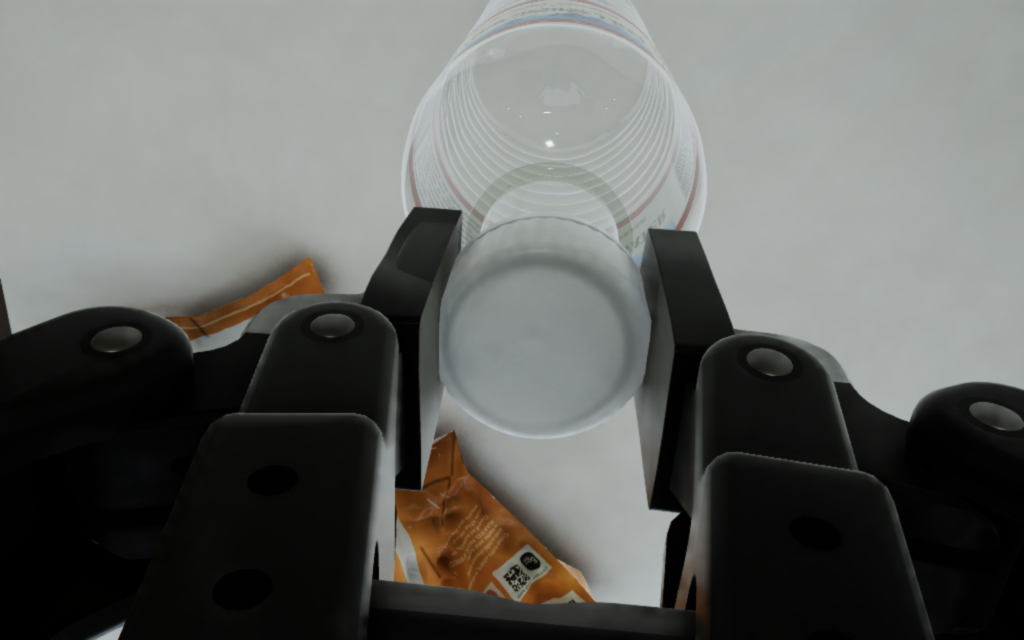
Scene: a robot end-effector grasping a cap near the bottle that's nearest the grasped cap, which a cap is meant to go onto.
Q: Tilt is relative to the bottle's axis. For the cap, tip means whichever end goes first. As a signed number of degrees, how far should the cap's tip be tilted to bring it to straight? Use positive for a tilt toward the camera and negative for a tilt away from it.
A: +6°

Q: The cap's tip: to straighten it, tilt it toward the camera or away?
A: Toward, by 6°.

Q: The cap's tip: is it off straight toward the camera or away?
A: Away, by 6°.

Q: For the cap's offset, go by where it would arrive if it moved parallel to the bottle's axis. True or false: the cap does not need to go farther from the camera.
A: False

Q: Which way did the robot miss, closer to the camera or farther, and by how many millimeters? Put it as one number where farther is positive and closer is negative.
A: -3 mm
